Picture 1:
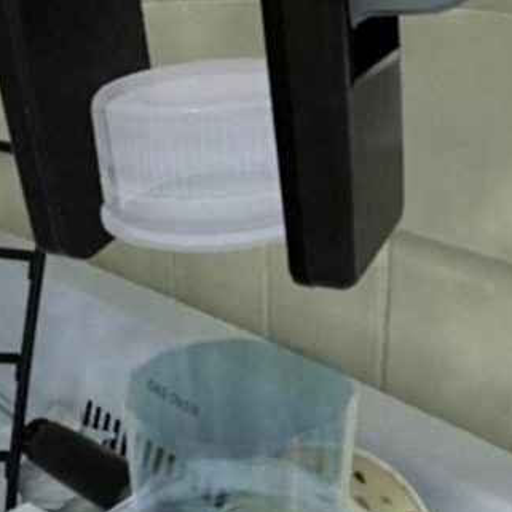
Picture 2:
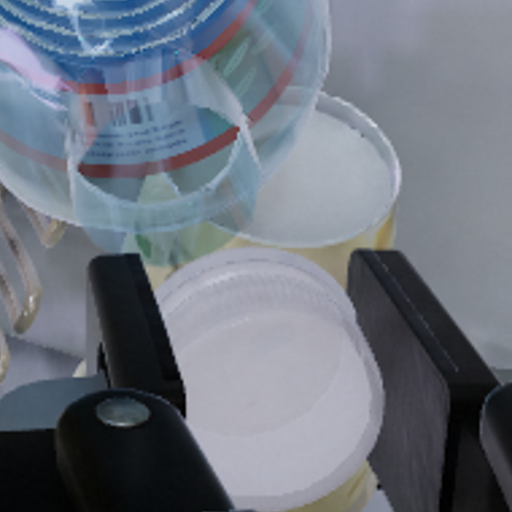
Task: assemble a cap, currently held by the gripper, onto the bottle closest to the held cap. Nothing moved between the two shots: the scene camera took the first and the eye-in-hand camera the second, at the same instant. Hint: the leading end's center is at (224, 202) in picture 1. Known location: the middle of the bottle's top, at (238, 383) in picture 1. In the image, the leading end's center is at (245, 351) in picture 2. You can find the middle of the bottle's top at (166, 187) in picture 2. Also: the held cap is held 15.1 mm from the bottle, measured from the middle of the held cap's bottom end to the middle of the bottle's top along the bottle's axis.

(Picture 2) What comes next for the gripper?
Tilt the cap's tail end 2° left and 7° farther from the camera, pivoting on its leading end. Move the cap 4.1 mm left and 16.4 mm closer to the camera. Then slide it straight on.
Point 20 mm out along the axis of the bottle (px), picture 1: (234, 196)
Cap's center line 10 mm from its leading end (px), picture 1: (216, 121)
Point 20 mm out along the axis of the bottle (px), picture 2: (187, 273)
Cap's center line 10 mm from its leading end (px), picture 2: (260, 394)
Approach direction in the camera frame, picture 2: [-0.03, -0.44, 0.90]
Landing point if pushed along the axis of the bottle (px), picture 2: (225, 283)
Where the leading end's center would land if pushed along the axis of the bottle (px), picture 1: (227, 321)
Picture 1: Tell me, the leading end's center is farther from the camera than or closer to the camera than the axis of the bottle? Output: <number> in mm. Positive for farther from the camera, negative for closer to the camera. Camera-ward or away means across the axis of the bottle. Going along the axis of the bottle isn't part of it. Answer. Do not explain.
16.9
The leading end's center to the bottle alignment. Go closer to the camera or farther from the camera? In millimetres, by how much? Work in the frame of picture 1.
16.9 mm closer
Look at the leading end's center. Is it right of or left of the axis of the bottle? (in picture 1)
Left
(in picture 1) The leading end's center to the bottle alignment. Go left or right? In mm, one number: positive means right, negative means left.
1.1
